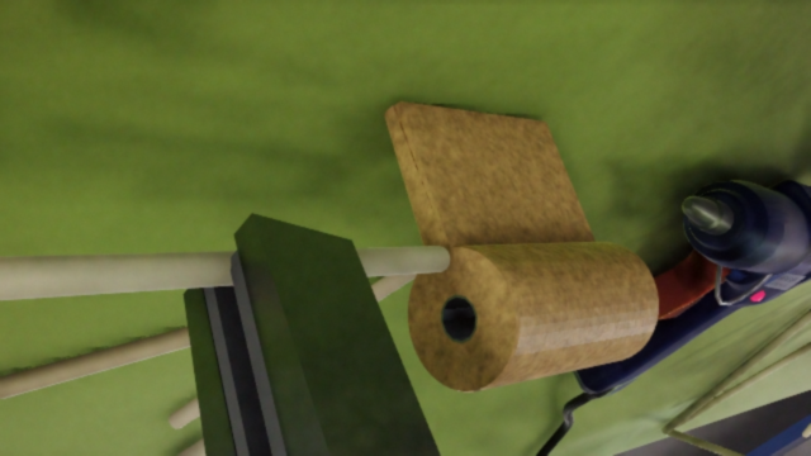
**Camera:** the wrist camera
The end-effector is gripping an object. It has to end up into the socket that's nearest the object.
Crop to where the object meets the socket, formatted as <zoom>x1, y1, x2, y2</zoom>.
<zoom>290, 140, 520, 370</zoom>
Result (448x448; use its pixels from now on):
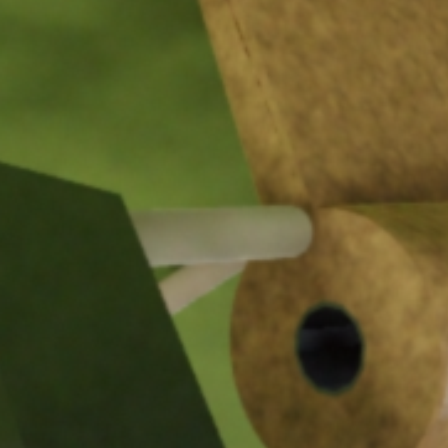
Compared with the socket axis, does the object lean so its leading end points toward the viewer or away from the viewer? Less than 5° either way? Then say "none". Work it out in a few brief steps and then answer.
If it were straight, the object would be seen about 43° from end-on
It's seen about 36° from end-on
Its rear end leans 43 - 36 = 7° toward the viewer, so its leading end points away from the viewer
Final answer: Away
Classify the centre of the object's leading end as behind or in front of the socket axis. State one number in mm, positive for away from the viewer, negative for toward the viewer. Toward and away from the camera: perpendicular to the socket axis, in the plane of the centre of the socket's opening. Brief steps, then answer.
Leading end at (295, 231), socket at (329, 348)
Gap along the axis ≈ 1.7 mm
Pushed straight in, it lands at (309, 230)
Its miss has a component of 9.5 px away from the viewer
Scale that way ≈ 9.01 px/mm
Offset = 9.5 / 9.01 = 1.1 mm
Final answer: +1.1
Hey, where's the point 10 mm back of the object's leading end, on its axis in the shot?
(219, 234)
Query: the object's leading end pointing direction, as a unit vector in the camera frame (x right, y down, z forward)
[0.62, 0.00, 0.78]
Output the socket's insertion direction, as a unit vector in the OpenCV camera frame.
[0.71, -0.01, 0.71]
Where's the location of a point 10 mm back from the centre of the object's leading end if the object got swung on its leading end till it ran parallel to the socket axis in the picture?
(209, 235)
